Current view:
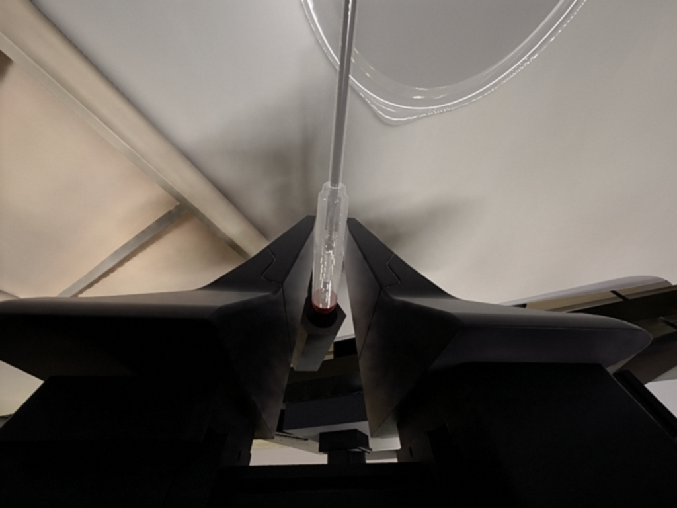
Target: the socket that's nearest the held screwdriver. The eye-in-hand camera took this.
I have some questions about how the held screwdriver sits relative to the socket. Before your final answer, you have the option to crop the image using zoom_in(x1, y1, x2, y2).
zoom_in(270, 220, 380, 330)
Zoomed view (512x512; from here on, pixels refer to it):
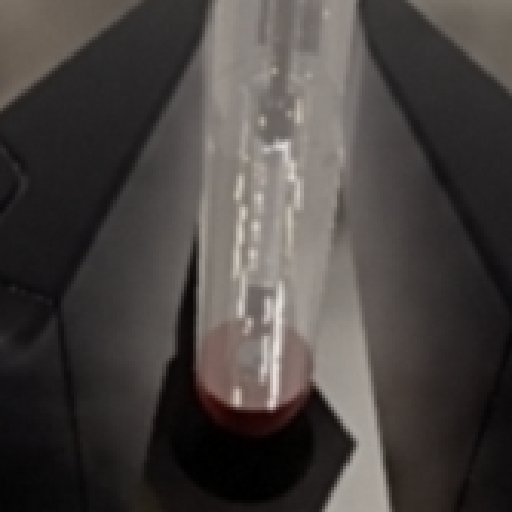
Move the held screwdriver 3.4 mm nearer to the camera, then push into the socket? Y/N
No. Swing the held screwdriver's back end 10° to the right and 3° further from the camera, pivoting on its leading end. Then make that move, and slide it straight in.
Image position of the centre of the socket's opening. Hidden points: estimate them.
(241, 433)
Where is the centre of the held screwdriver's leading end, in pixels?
(251, 400)
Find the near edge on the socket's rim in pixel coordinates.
(217, 497)
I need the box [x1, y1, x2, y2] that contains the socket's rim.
[167, 370, 313, 502]
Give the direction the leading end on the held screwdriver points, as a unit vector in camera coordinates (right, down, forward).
[-0.10, 0.76, 0.65]
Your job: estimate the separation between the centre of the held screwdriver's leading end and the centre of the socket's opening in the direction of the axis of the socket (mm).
2.7 mm
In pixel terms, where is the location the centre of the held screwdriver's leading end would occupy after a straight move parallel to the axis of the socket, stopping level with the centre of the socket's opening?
(246, 412)
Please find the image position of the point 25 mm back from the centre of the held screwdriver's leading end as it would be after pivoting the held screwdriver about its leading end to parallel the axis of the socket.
(298, 278)
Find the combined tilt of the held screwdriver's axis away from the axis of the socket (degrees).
10°
